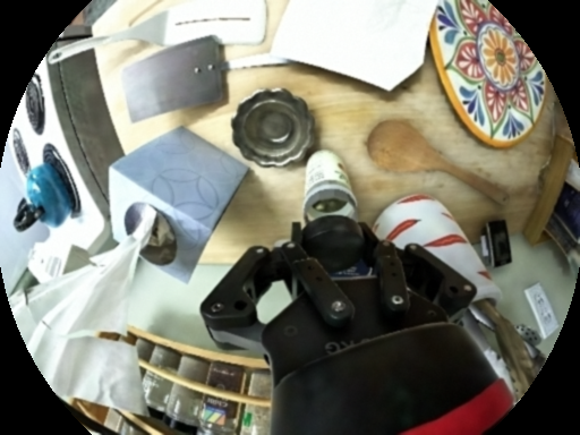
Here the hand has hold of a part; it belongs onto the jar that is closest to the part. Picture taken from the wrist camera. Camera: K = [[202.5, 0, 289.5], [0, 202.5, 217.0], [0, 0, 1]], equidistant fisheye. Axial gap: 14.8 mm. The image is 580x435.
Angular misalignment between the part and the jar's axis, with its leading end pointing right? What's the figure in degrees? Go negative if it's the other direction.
-4.4

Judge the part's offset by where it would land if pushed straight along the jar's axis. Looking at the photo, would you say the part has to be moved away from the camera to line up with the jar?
No

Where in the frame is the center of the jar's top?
(331, 219)

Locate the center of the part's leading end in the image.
(330, 239)

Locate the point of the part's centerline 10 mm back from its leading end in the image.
(332, 249)

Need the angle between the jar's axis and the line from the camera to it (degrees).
38.5

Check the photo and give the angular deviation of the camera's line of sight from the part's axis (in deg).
46.8

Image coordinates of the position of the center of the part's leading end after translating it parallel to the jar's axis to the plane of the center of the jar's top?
(329, 227)

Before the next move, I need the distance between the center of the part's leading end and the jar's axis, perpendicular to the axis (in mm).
9.1
